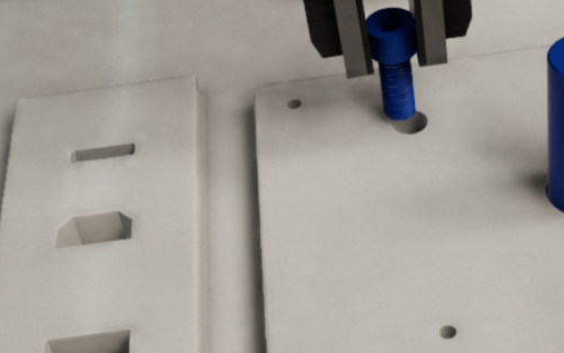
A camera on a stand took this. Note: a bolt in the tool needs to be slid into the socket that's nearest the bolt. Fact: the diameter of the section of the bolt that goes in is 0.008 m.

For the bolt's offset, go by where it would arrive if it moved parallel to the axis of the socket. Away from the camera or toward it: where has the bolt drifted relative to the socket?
Away from it

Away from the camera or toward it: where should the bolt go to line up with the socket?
Toward it

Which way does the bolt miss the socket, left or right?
left

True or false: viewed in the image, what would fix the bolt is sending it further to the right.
True
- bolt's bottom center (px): (399, 110)
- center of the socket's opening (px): (409, 121)
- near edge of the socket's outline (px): (410, 133)
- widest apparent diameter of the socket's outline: 35 px
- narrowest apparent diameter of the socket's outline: 23 px
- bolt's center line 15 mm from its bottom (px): (394, 65)
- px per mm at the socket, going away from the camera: 2.6
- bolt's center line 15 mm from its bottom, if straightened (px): (395, 65)
